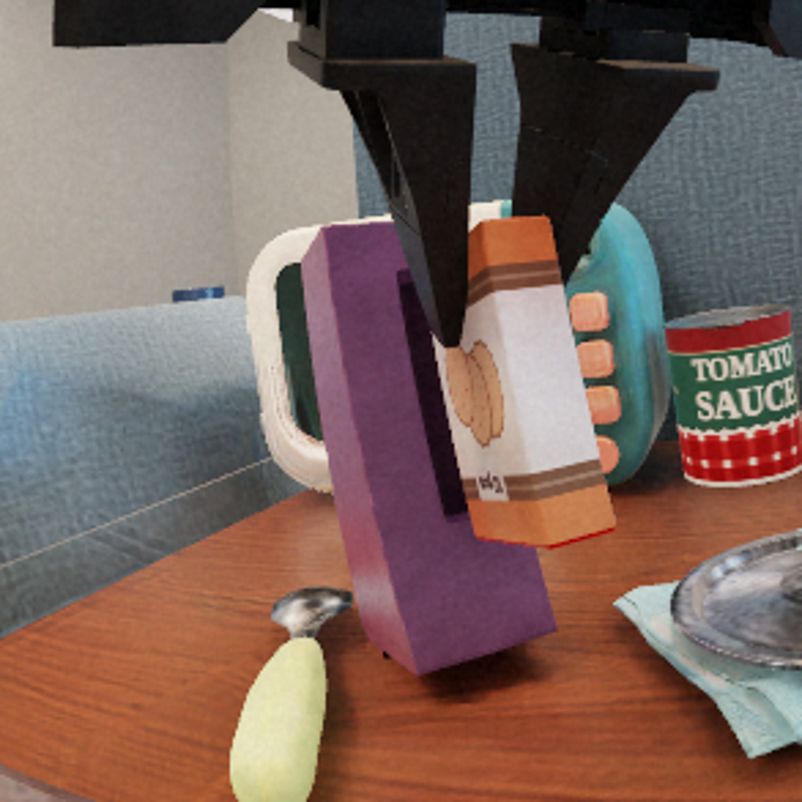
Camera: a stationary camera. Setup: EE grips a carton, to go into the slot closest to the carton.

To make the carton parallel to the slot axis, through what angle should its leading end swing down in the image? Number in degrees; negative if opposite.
-0.8
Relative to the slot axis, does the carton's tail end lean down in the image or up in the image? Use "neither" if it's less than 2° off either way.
neither
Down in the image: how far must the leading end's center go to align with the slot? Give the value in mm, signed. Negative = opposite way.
-4.5
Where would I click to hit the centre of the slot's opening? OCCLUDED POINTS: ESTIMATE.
(448, 391)
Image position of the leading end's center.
(475, 400)
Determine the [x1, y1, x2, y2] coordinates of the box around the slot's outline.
[395, 264, 506, 524]
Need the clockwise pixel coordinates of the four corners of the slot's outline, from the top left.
(395, 270), (455, 264), (506, 510), (446, 524)
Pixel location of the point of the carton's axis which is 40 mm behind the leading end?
(531, 382)
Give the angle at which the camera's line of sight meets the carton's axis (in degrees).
19.5°
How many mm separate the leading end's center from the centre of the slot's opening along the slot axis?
19.1 mm
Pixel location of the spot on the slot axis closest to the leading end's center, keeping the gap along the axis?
(470, 384)
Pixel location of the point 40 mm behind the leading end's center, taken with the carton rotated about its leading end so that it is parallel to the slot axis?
(535, 383)
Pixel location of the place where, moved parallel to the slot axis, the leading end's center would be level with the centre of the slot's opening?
(453, 407)
